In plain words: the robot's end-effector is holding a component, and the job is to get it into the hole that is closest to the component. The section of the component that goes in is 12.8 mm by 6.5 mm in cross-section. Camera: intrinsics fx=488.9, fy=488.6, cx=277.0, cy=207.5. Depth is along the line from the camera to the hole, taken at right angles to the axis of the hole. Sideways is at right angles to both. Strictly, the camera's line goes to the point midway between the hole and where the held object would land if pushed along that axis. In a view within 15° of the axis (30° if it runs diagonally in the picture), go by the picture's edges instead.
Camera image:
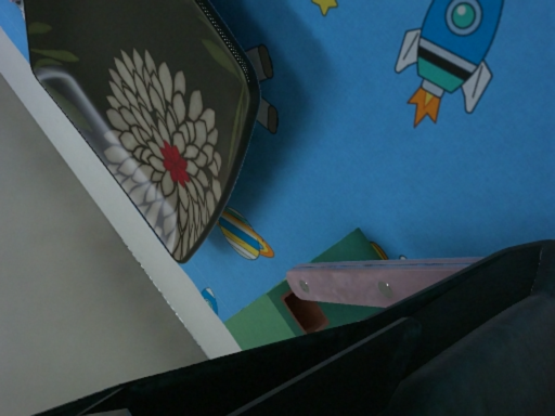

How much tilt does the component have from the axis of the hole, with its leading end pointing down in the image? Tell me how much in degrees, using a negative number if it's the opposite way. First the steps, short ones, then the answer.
Leading end at x=295, y=281
50 mm back along its center line: x=375, y=283
If it were straight, that would be at x=363, y=237
The difference has a component of 46.0 px down in the image
At about 3.4 px/mm, that's 46.0 / 3.4 = 13.5 mm
Its tail end leans asin(13.5 / 50) = 16° that way, so its leading end points up in the image
=> -16
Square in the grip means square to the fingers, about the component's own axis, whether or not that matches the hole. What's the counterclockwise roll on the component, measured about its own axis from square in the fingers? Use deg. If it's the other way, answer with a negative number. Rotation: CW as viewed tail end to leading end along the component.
-2
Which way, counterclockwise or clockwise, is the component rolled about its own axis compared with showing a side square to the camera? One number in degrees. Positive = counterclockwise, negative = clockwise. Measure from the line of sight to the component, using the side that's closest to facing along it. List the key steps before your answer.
Across its leading end, its midline runs from x=289, y=271 to x=300, y=291
Square to the camera, that would run from x=295, y=269 to x=294, y=293
So it's rolled about 32° counterclockwise
=> 32
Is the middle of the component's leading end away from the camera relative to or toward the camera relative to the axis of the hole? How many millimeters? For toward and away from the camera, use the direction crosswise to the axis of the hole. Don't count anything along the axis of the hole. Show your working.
Leading end at x=295, y=281, hole at x=305, y=310
Gap along the axis ≈ 8.9 mm
Pushed straight in, it lands at x=285, y=287
Its miss has a component of 5.9 px toward the camera
Scale that way ≈ 2.19 px/mm
Offset = 5.9 / 2.19 = 2.7 mm
=> toward, 2.7 mm
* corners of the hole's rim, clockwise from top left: x=282, y=299, x=302, y=285, x=327, y=320, x=308, y=336
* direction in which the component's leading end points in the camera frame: [-0.45, 0.12, 0.89]
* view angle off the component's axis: 29 degrees
